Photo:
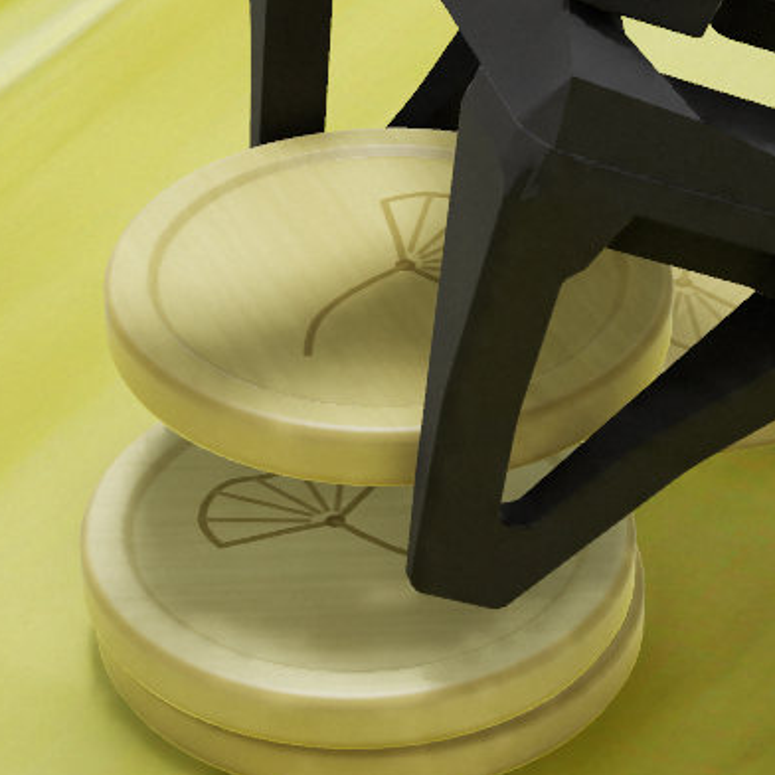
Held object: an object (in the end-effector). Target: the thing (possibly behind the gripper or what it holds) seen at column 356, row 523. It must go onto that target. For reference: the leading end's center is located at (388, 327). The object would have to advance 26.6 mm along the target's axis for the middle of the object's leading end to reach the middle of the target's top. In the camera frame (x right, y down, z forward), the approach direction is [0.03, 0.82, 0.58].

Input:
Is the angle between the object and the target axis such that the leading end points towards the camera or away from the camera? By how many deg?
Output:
Towards, 1 degree
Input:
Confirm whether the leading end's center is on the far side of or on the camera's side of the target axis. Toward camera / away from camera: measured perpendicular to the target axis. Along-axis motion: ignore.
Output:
Far side
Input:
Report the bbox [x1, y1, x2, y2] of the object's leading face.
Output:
[108, 180, 670, 491]
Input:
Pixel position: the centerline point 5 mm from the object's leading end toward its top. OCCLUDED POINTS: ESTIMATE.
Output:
(388, 296)
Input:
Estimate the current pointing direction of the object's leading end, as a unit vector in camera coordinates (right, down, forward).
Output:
[0.02, 0.82, 0.57]
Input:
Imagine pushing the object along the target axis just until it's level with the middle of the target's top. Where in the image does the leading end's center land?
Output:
(390, 483)
